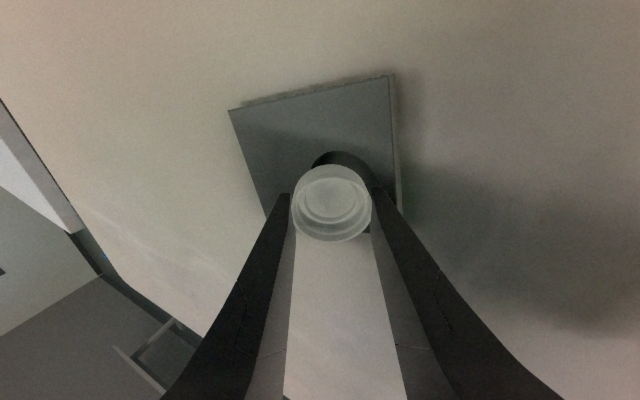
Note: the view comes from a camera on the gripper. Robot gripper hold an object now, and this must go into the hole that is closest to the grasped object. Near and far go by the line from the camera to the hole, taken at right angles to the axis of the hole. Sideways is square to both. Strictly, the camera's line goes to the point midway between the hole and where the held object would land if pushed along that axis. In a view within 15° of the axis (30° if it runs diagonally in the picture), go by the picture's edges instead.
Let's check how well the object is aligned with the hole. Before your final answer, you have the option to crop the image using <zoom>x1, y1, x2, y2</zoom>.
<zoom>280, 120, 410, 250</zoom>
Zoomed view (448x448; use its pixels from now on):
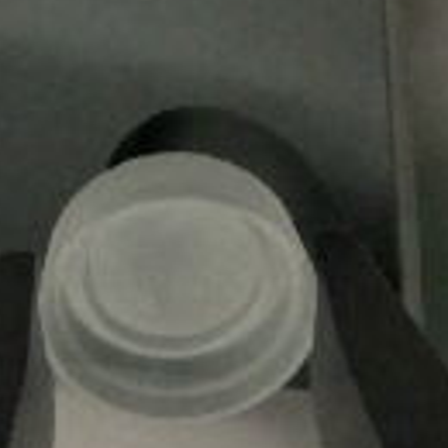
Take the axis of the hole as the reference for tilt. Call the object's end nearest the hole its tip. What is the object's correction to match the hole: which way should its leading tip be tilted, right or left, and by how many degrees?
Right, 24.0 degrees
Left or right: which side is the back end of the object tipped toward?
Right
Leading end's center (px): [172, 263]
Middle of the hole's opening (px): [210, 228]
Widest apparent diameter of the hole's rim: 252 px
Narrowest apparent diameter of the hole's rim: 208 px
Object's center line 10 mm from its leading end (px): [177, 314]
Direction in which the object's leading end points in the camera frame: [-0.02, -0.56, 0.83]
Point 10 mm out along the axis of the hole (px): [178, 264]
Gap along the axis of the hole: 10.5 mm
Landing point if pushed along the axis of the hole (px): [206, 225]
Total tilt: 27.8 degrees
